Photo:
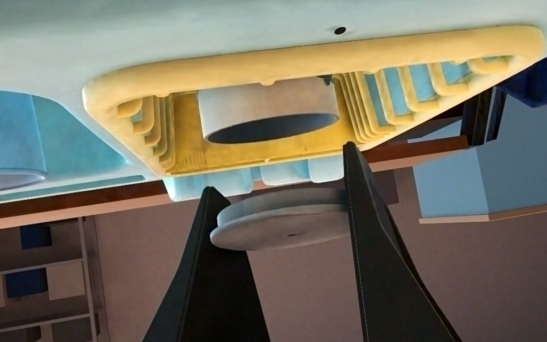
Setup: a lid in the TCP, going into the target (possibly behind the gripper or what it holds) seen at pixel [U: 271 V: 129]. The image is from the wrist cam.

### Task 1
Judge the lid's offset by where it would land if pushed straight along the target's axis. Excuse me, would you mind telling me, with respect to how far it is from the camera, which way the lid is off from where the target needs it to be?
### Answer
Too near the camera
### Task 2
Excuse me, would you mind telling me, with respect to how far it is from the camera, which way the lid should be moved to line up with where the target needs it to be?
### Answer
Farther from the camera
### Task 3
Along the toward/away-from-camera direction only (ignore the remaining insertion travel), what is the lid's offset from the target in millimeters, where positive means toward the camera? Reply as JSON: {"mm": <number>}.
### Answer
{"mm": 14}
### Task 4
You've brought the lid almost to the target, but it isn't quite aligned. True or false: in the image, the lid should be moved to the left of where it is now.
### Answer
True
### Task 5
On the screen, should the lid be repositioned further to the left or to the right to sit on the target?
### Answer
It should be repositioned further to the left.
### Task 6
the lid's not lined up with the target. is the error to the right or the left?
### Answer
to the right
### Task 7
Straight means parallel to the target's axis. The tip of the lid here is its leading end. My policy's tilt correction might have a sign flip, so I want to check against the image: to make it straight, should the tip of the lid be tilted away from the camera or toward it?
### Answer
The tip should be tilted toward the camera.
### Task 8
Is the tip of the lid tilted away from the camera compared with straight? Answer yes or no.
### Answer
yes
